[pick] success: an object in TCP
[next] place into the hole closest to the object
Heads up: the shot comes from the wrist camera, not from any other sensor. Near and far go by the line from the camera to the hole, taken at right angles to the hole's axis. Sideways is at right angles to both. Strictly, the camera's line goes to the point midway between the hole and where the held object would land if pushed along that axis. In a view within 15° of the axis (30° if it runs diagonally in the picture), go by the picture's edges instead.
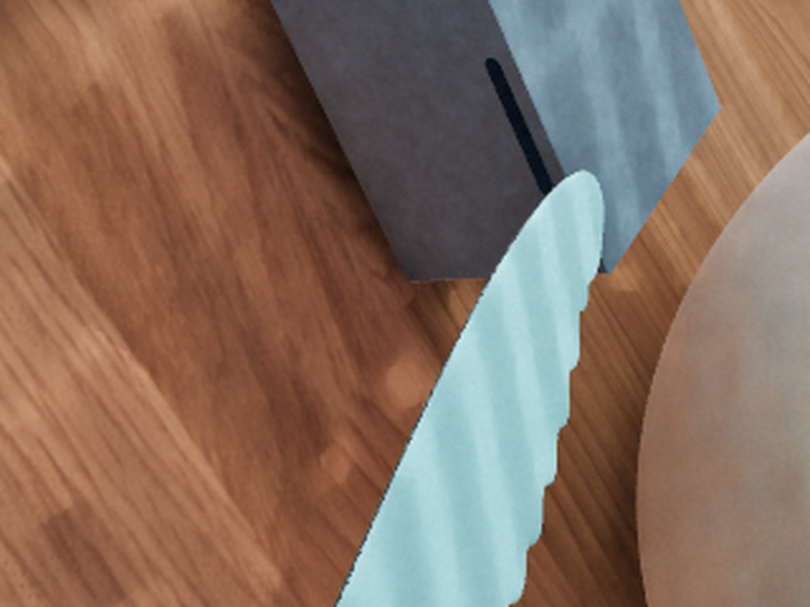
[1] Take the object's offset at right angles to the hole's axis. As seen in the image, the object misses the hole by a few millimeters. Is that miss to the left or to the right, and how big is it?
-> To the right, 17.9 mm

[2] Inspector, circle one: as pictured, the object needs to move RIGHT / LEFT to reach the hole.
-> Left

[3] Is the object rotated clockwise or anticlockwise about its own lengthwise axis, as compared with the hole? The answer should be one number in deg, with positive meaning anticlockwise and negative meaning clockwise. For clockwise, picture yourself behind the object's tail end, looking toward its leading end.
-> -6

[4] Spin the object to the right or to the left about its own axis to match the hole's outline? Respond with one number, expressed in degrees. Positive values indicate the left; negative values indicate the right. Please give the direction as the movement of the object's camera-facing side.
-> 6

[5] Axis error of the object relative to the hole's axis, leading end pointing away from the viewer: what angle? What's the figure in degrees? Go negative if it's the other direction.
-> 14

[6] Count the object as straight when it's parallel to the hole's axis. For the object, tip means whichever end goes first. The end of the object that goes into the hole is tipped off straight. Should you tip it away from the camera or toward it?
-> toward

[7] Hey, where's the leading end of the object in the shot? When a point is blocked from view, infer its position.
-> (598, 189)

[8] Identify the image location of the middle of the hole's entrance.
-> (520, 128)

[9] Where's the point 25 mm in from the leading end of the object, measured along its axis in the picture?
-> (563, 267)

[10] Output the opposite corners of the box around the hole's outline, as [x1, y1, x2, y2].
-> [485, 57, 554, 196]

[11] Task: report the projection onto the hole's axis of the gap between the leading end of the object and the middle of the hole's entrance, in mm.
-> 3.3 mm

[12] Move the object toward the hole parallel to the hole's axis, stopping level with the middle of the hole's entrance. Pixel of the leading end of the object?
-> (606, 178)

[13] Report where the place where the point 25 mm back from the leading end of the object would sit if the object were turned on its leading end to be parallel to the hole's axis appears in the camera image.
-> (533, 279)
